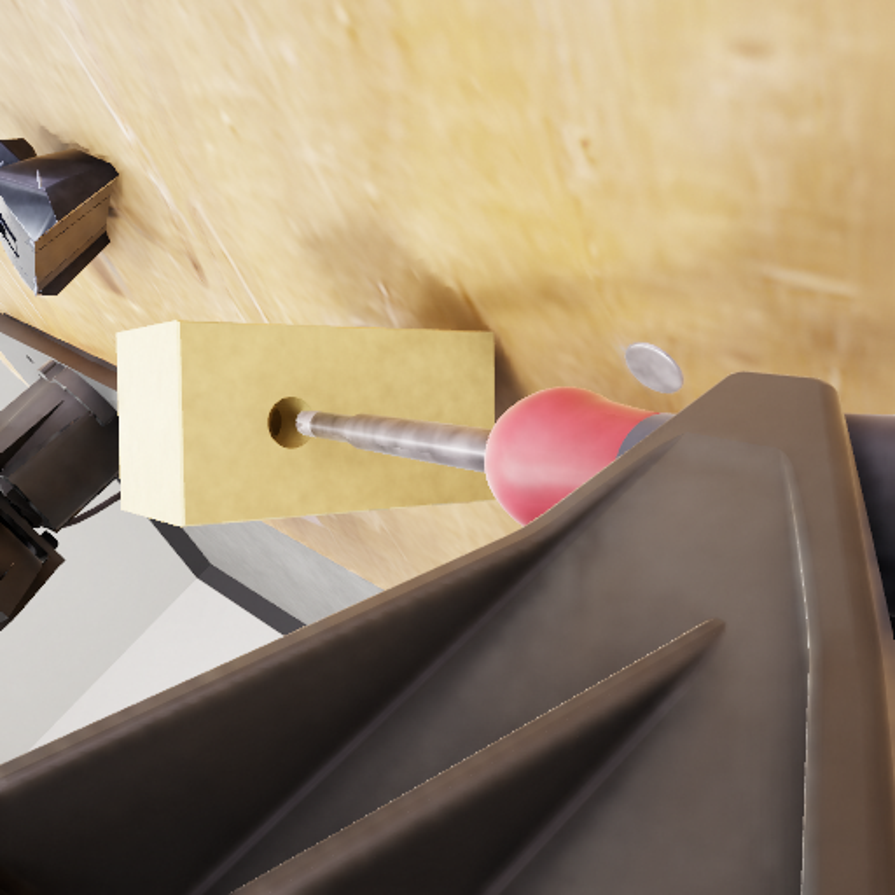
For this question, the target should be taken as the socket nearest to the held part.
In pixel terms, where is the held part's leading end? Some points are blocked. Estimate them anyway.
(298, 421)

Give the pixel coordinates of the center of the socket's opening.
(291, 422)

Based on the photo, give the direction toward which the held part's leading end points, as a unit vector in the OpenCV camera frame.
[-0.53, -0.08, 0.85]

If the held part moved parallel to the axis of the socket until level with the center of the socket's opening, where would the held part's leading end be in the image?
(279, 420)

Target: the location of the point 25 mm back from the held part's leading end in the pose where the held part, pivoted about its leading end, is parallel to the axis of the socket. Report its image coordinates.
(361, 422)

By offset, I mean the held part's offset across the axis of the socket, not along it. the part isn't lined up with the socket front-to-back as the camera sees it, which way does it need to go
back, away from the camera

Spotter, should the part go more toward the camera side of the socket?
No

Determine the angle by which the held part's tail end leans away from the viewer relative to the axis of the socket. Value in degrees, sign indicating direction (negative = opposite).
-3

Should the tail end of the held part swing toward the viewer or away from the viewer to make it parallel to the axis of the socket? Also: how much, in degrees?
3° away

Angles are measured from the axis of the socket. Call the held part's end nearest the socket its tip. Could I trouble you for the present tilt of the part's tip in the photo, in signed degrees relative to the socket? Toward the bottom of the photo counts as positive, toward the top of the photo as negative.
-3°

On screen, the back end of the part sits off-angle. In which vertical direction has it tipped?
Down
